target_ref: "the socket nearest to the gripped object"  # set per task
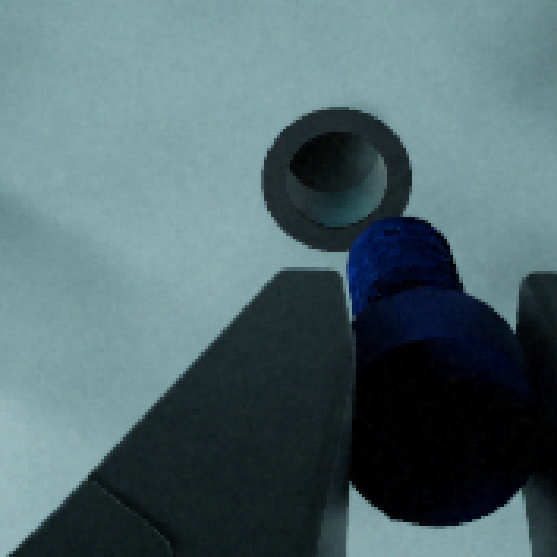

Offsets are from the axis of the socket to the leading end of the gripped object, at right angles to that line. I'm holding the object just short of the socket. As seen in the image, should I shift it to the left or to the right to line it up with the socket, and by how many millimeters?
To the left, 3.6 mm
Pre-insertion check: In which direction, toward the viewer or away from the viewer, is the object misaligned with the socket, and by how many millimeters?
Away from the viewer, 1.5 mm
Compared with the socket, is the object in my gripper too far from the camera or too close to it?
It's too far from the camera.
